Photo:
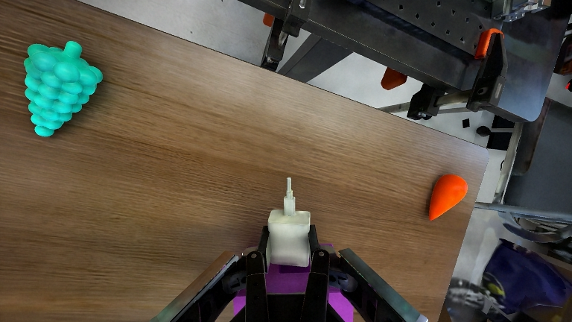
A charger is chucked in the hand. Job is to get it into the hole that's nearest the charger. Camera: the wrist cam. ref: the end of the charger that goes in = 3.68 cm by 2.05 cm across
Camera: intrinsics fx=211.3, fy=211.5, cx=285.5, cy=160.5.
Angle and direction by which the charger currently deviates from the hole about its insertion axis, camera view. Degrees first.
10° clockwise

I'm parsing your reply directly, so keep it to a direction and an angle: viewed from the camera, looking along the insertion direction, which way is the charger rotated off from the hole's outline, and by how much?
clockwise 10°

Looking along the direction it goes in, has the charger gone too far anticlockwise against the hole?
No

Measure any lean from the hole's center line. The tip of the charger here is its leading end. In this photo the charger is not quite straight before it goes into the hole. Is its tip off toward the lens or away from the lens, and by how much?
Away from the lens, 13°

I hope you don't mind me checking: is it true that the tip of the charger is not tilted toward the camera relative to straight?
Yes

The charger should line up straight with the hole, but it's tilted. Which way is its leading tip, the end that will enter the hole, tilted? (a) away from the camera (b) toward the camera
a

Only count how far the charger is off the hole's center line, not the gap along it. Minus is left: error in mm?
-6.9 mm

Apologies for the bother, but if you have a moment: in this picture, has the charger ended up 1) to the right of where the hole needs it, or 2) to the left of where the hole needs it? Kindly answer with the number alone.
2

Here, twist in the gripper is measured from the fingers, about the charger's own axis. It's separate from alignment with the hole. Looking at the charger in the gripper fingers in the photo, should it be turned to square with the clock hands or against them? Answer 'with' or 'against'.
against

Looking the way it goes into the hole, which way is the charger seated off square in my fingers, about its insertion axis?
Clockwise

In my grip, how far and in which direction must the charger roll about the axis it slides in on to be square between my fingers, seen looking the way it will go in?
6° counterclockwise
